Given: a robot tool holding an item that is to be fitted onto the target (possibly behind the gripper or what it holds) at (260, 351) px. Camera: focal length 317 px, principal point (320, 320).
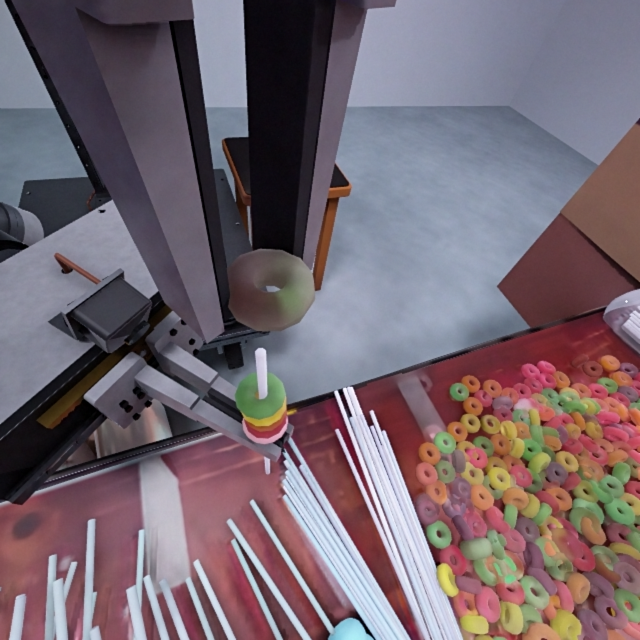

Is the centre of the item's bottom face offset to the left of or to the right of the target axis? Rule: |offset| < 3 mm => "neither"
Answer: neither
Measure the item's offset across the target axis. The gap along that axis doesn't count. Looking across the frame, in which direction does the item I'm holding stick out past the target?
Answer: To the right.
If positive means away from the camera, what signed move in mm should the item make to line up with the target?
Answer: +4.8 mm
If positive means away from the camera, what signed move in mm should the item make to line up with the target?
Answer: +4.8 mm
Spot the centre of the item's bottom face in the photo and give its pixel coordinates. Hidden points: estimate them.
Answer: (269, 301)
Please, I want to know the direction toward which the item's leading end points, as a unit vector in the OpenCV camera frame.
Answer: [-0.14, 0.59, 0.80]
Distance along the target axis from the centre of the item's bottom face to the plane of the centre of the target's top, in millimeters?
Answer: 29.1 mm
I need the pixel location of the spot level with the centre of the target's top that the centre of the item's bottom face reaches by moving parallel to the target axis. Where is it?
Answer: (268, 366)
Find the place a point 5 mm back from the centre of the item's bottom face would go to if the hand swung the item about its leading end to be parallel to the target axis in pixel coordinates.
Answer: (269, 284)
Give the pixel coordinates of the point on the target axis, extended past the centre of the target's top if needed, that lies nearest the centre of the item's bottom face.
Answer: (258, 283)
